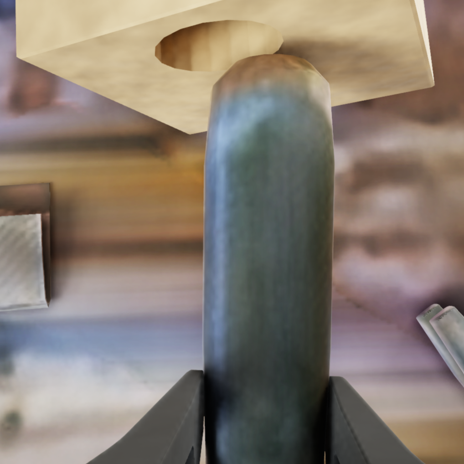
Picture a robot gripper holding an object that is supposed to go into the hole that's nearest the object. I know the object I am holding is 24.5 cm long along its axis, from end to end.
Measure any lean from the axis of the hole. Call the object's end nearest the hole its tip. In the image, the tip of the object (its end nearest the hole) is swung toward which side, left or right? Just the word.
right

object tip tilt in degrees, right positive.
5.5

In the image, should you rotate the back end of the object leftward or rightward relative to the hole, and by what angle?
Rightward, 5.5°

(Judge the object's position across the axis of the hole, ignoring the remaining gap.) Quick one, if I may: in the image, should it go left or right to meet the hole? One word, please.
left

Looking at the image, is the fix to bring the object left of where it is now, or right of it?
The fix is to bring it left.

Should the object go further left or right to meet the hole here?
left
